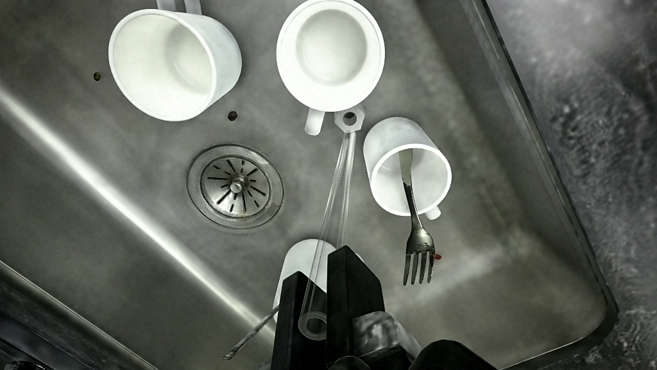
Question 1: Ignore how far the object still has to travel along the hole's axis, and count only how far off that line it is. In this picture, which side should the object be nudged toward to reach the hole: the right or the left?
It should be nudged toward the right.

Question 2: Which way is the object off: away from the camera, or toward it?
away

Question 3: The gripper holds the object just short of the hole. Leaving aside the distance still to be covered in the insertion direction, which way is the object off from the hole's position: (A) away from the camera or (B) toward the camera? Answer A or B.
A

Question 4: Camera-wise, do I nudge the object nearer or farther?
nearer

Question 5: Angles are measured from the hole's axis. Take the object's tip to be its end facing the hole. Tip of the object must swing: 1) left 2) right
1

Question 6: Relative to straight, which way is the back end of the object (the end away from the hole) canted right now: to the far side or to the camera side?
Camera side

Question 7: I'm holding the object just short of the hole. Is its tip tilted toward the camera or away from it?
Away from the camera.

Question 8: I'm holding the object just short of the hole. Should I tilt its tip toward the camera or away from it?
Toward the camera.
